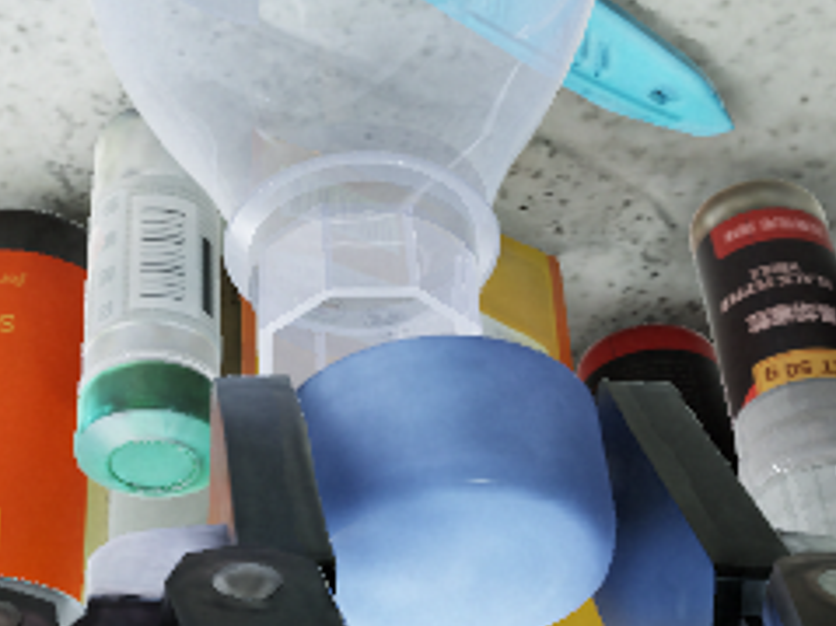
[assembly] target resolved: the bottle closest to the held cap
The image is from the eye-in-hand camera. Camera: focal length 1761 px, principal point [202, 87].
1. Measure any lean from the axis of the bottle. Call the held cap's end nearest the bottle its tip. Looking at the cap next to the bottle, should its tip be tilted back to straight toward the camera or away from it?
Its tip should be tilted back toward the camera.

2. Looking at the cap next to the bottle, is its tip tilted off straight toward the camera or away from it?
Its tip is tilted off away from the camera.

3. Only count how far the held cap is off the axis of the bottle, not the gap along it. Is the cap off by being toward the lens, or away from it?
Toward the lens, 16.3 mm.

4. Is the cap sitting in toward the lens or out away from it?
in

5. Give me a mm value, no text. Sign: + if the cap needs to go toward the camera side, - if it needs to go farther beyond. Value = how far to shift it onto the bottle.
-16.3

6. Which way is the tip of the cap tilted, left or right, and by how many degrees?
Left, 1.8 degrees

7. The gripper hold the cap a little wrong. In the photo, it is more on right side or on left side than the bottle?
Right side

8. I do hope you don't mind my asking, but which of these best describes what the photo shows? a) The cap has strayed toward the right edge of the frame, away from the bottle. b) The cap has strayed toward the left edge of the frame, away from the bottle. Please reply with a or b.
a
